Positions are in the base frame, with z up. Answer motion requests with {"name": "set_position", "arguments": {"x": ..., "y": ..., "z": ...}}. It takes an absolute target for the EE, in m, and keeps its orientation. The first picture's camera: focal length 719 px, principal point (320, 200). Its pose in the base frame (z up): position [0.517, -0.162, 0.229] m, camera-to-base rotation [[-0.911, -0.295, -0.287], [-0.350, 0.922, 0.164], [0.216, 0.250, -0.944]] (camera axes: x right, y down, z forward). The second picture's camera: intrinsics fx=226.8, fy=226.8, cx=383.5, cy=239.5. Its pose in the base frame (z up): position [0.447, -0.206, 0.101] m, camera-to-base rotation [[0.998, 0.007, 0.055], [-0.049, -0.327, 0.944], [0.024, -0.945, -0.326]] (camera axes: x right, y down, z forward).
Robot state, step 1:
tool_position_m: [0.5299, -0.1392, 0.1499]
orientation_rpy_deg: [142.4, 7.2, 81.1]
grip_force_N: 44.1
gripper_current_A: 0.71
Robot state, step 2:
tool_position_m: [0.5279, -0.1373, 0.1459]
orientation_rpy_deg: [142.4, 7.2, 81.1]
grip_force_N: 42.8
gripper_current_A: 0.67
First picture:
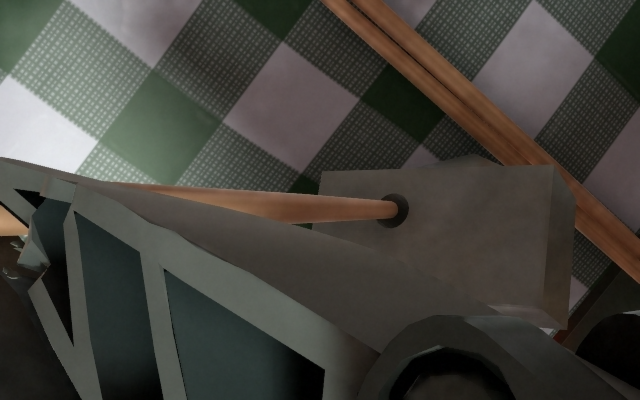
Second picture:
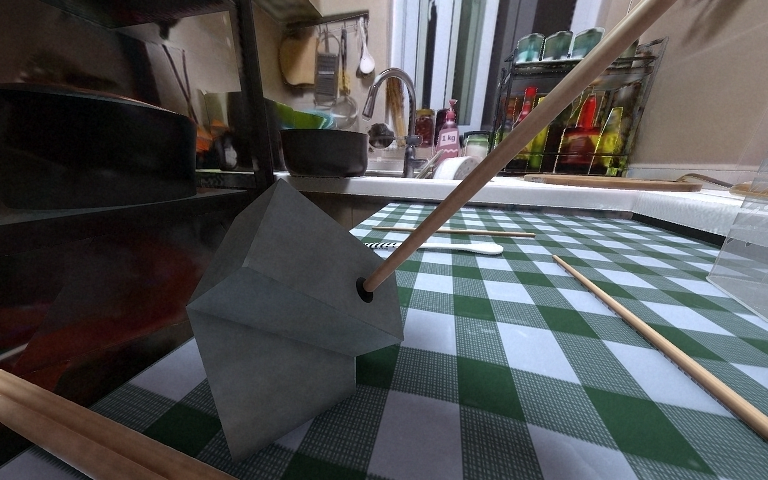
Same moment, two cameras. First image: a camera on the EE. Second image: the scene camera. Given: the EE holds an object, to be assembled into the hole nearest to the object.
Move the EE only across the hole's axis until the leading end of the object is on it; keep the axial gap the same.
{"name": "set_position", "arguments": {"x": 0.5280, "y": -0.1372, "z": 0.1458}}

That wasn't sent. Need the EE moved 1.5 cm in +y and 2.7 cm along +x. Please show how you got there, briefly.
Now at [0.5279, -0.1373, 0.1459]
Move by [0.0270, 0.0150, 0.0000]
x: 0.5279 + 0.0270 = 0.5549
y: -0.1373 + 0.0150 = -0.1223
z: 0.1459 + 0.0000 = 0.1459
=> {"name": "set_position", "arguments": {"x": 0.5549, "y": -0.1223, "z": 0.1459}}

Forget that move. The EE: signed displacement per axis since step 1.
[-0.0020, 0.0019, -0.0040]
